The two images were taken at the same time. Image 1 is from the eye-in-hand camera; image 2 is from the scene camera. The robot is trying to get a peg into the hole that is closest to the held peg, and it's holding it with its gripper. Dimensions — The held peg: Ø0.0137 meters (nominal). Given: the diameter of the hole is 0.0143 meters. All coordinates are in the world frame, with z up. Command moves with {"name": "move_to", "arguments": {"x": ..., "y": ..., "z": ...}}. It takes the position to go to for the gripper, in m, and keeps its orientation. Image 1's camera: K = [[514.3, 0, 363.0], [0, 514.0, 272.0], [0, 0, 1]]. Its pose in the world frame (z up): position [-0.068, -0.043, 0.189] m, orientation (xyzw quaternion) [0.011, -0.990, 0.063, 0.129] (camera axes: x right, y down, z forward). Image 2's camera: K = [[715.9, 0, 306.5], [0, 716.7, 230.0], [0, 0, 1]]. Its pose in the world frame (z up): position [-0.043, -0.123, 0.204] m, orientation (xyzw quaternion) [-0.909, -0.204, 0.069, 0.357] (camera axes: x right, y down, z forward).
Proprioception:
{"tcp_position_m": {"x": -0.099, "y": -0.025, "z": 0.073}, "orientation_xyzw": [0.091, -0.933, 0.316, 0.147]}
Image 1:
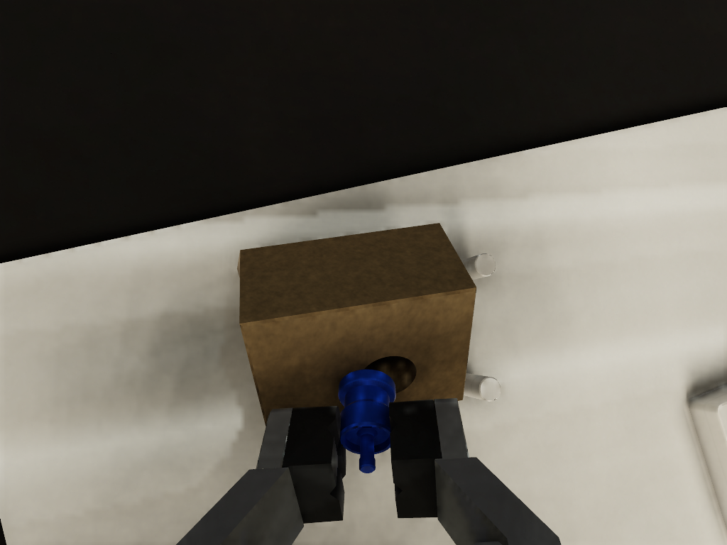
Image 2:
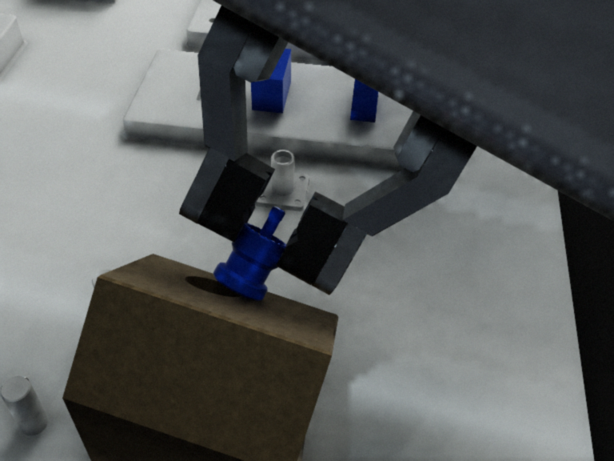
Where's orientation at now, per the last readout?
[0.091, -0.933, 0.316, 0.147]
